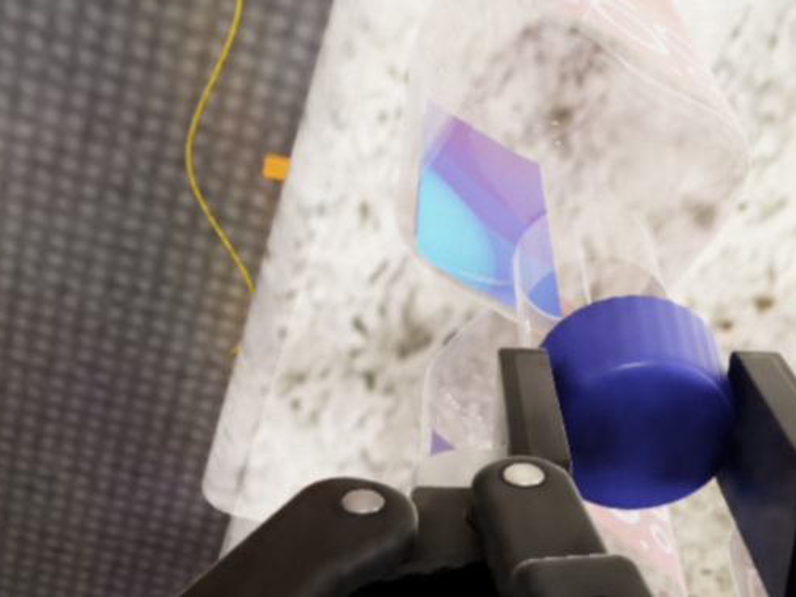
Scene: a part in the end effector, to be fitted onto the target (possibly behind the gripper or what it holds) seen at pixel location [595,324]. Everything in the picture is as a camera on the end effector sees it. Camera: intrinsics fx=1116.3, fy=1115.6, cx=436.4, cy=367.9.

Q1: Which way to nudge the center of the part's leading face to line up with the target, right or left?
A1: left
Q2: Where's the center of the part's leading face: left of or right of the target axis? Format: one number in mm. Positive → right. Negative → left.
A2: 3
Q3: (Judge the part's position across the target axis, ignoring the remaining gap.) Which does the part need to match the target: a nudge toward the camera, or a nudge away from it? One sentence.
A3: It needs a nudge toward the camera.
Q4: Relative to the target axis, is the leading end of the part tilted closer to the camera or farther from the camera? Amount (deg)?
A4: 2 deg closer
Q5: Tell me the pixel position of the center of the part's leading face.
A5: (625, 375)
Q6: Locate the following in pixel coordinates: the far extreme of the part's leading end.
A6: (639, 447)
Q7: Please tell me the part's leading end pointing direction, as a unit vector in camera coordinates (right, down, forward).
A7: [0.01, -0.59, 0.81]
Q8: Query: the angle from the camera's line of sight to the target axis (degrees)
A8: 33
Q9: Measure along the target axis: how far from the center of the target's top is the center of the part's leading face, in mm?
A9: 10 mm
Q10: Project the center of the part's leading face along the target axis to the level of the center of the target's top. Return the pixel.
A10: (618, 341)
